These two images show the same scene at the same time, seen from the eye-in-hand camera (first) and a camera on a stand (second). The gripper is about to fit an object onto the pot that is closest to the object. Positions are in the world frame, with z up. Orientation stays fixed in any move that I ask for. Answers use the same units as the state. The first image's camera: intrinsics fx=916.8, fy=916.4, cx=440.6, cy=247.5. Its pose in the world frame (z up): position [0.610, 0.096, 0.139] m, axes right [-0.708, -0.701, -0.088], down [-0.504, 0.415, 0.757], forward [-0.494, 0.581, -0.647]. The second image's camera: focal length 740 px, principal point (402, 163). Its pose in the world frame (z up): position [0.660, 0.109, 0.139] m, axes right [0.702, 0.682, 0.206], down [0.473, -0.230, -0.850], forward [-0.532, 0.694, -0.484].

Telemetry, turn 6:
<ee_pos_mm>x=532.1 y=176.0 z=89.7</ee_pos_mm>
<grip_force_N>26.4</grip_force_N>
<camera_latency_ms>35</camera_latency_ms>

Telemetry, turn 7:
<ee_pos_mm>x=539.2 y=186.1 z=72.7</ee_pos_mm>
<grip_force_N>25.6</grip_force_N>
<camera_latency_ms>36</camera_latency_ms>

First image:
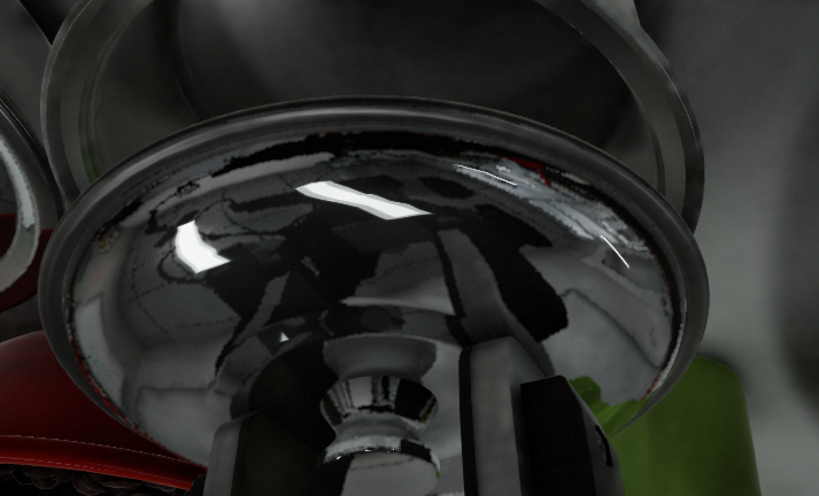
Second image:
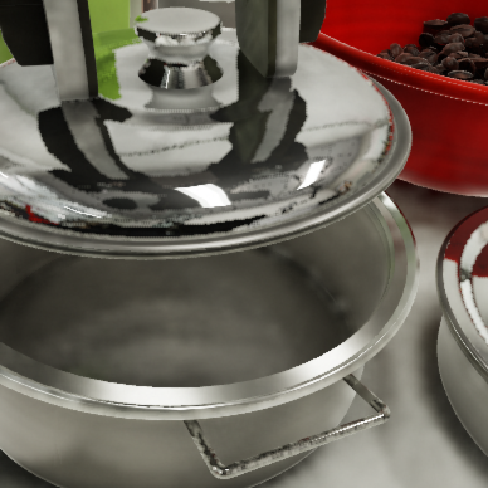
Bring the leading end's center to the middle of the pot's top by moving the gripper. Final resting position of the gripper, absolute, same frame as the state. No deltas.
x=546.6 y=184.1 z=52.2
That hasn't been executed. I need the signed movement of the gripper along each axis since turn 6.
x=7.1 y=10.1 z=-17.0
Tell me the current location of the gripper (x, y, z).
x=539.2 y=186.1 z=72.7
